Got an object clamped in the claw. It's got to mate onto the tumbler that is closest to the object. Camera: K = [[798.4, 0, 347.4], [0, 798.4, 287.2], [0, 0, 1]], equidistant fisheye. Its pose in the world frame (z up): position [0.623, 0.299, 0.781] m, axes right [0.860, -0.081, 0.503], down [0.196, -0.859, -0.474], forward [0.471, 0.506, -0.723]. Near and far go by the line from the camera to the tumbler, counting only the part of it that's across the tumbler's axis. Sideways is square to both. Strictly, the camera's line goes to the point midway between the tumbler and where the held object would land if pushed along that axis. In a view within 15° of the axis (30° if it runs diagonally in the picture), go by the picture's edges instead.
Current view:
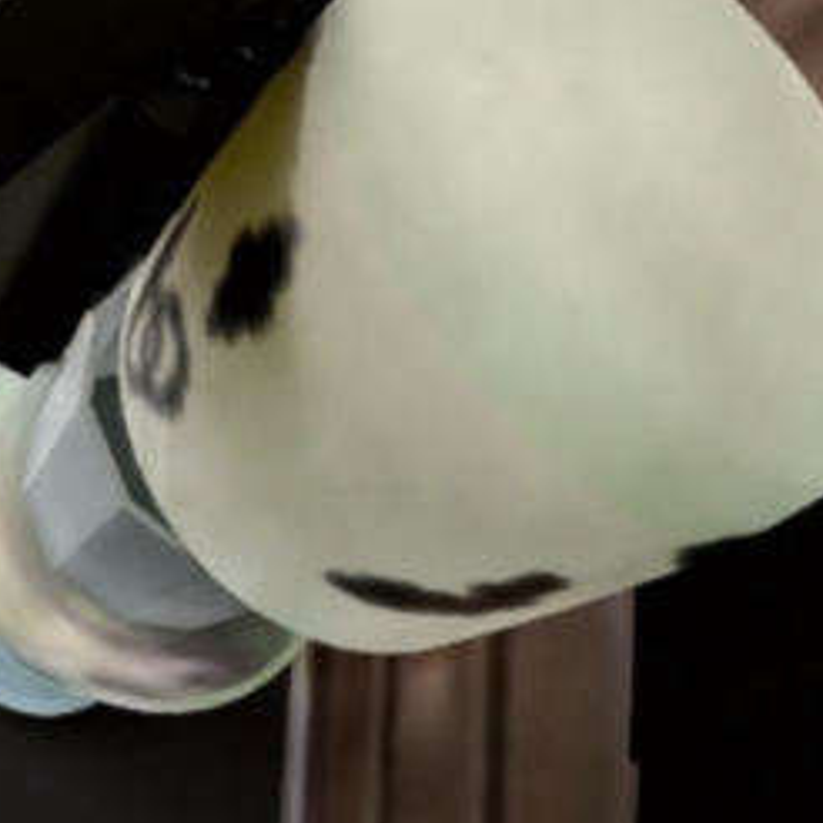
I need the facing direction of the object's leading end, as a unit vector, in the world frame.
[0.00, -0.01, -1.00]

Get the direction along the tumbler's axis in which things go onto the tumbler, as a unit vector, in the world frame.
[0.00, 0.00, -1.00]

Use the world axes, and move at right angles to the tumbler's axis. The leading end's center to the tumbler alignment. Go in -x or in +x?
-x

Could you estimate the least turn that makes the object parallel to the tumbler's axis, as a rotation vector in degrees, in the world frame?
[1, 0, 0]

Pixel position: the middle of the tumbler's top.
[269, 399]

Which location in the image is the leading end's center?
[371, 393]

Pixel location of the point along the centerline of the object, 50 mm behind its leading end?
[673, 163]

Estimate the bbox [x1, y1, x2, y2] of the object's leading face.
[119, 180, 561, 652]

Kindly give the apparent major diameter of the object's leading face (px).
507 px

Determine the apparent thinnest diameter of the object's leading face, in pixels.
398 px

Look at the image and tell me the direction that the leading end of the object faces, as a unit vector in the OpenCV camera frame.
[-0.50, 0.48, 0.72]

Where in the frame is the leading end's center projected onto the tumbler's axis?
[346, 333]

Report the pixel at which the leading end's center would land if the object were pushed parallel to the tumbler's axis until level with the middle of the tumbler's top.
[290, 450]

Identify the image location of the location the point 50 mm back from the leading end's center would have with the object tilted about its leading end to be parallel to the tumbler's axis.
[675, 167]
